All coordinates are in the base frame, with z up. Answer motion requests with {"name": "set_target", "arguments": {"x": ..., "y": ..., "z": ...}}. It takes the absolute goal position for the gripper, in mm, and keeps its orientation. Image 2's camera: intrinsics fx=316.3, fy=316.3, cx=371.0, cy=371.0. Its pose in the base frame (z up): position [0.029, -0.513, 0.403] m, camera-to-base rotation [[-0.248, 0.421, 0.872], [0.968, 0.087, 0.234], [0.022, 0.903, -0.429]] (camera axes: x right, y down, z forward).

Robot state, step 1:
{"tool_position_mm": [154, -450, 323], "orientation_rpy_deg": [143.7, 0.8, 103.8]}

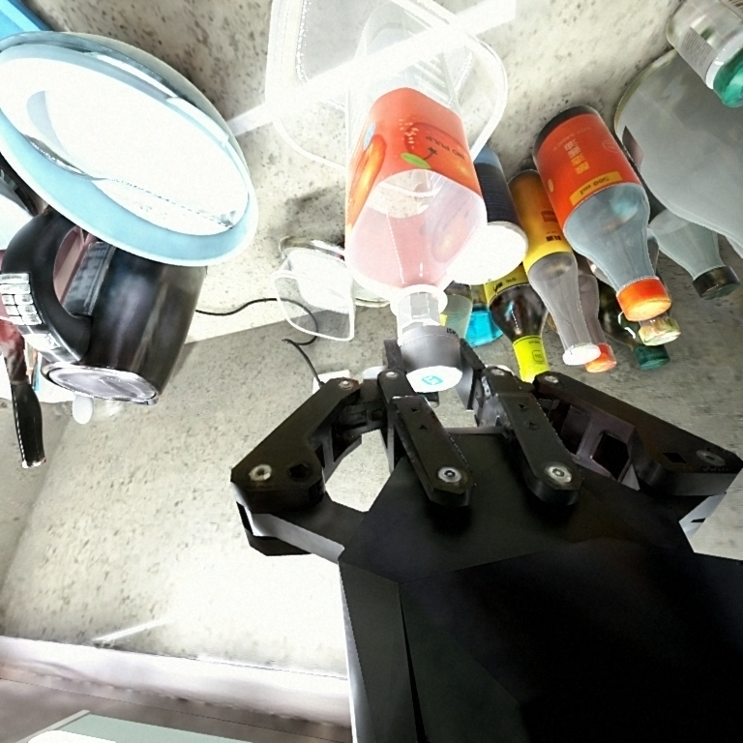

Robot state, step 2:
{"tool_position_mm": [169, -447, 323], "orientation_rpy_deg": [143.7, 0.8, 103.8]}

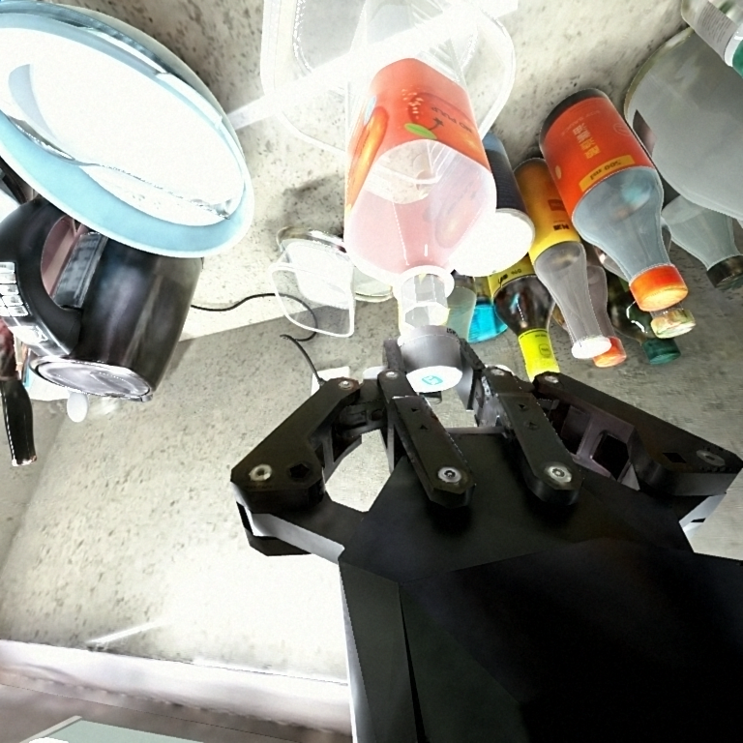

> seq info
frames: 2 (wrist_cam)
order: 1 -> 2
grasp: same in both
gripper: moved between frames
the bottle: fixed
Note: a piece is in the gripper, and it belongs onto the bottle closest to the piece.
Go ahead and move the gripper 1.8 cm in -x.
{"name": "set_target", "arguments": {"x": 151, "y": -447, "z": 323}}

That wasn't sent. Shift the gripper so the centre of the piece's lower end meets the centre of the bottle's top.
{"name": "set_target", "arguments": {"x": 169, "y": -447, "z": 308}}

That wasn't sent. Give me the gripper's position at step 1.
[154, -450, 323]

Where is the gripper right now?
[169, -447, 323]
